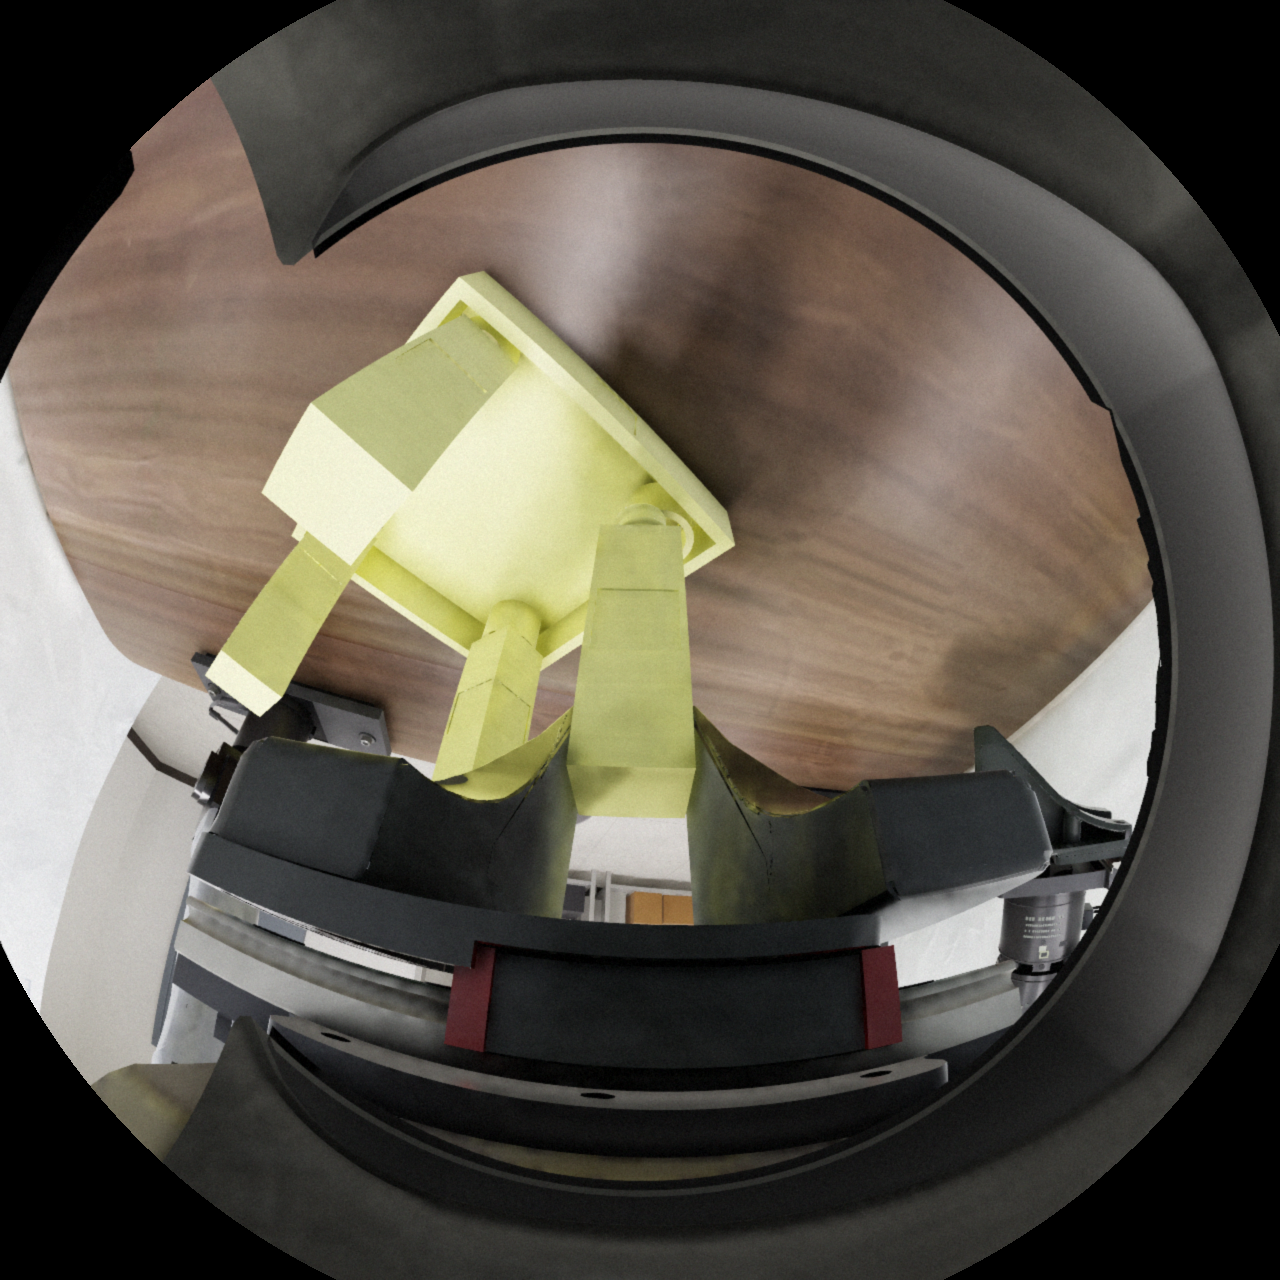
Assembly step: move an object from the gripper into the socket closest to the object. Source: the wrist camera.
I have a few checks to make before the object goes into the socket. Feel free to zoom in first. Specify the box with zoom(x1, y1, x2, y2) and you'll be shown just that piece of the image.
zoom(520, 420, 820, 720)
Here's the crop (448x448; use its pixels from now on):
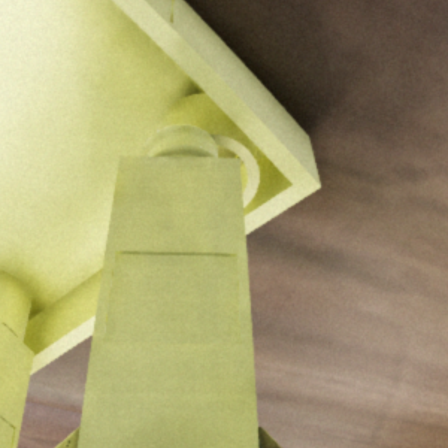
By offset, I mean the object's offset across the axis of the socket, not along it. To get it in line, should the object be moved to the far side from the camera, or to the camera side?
To the far side from the camera, 12.2 mm.
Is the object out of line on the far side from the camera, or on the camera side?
On the camera side, 12.2 mm.
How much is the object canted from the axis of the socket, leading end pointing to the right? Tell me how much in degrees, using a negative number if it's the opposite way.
0
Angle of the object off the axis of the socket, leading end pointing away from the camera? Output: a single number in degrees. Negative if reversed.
0
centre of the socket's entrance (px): [206, 178]
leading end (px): [181, 152]
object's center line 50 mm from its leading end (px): [177, 266]
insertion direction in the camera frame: [0.02, -0.72, 0.69]
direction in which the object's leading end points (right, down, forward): [0.02, -0.72, 0.69]
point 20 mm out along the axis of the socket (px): [207, 218]
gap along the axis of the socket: 4.1 mm
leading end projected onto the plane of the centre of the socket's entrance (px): [182, 144]
